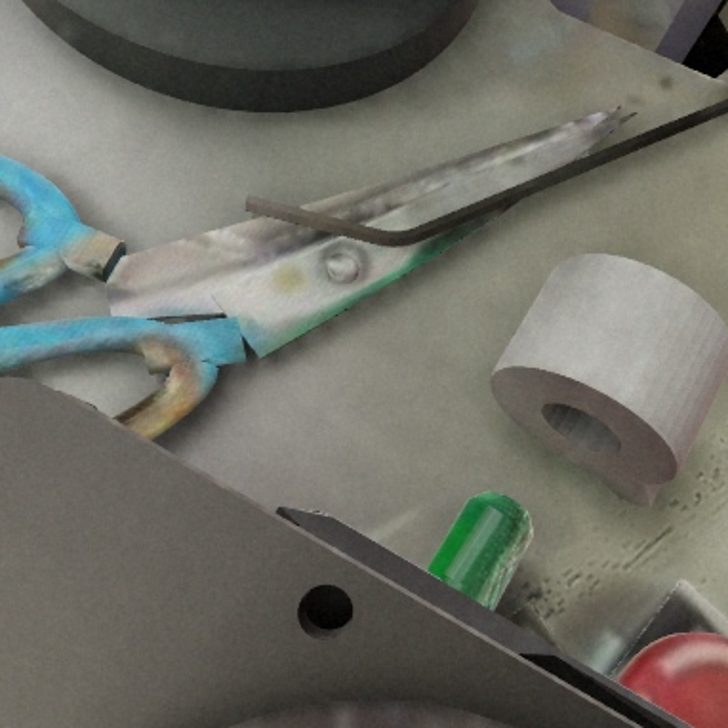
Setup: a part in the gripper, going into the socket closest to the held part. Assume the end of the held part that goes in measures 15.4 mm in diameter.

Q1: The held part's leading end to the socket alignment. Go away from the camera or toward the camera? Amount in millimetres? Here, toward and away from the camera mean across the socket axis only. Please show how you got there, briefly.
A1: Leading end at (509, 501), socket at (580, 429)
Gap along the axis ≈ 20.4 mm
Pushed straight in, it lands at (555, 418)
Its miss has a component of 3.4 px away from the camera
Scale that way ≈ 1.73 px/mm
Offset = 3.4 / 1.73 = 2.0 mm
So: Toward, 2.0 mm

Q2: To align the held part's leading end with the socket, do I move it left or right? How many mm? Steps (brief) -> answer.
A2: Leading end at (509, 501), socket at (580, 429)
Gap along the axis ≈ 20.4 mm
Pushed straight in, it lands at (555, 418)
Its miss has a component of 27.3 px left
Scale that way ≈ 4.8 px/mm
Offset = 27.3 / 4.8 = 5.7 mm
So: Right, 5.7 mm

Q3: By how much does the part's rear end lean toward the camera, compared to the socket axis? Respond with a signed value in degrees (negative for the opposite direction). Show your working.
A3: Leading end at (509, 501)
10 mm back along its center line: (485, 543)
If it were straight, that would be at (485, 543)
The difference has a component of 0.0 px away from the camera
At about 1.0 px/mm, that's 0.0 / 1.0 = 0.0 mm
Its rear end leans asin(0.0 / 10) = 0° that way
So: 0

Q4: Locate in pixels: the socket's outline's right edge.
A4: (620, 450)

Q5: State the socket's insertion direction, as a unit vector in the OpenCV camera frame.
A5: [0.48, -0.82, 0.31]

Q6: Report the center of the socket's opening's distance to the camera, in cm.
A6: 17.7 cm

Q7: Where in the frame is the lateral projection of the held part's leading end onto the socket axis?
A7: (535, 512)
